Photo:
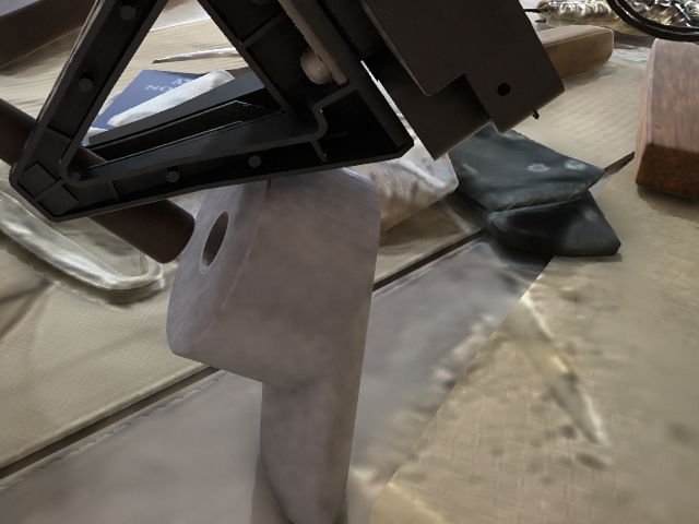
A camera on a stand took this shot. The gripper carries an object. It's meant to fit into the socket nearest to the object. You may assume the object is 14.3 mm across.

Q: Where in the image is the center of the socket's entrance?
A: x=214, y=239
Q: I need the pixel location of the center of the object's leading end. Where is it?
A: x=180, y=241
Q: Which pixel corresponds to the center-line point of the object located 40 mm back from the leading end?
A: x=32, y=148
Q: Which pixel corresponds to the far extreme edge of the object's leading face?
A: x=172, y=237
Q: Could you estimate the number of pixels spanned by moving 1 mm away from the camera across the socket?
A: 1.0
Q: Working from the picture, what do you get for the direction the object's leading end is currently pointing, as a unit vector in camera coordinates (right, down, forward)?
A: [0.72, 0.51, 0.48]
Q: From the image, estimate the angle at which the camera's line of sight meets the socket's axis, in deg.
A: 76 deg
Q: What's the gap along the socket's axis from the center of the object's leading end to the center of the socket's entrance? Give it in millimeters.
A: 8 mm
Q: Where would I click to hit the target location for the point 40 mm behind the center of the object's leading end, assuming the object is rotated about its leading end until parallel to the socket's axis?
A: x=14, y=178
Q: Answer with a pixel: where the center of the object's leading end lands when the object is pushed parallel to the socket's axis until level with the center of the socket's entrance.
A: x=211, y=253
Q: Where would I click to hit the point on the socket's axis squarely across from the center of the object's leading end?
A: x=184, y=227
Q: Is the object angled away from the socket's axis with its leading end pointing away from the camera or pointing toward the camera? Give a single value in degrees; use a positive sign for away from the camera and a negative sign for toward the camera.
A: 6
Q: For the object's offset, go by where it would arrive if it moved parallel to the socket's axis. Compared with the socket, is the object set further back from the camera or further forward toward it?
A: Further forward
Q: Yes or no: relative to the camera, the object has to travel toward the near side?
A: No
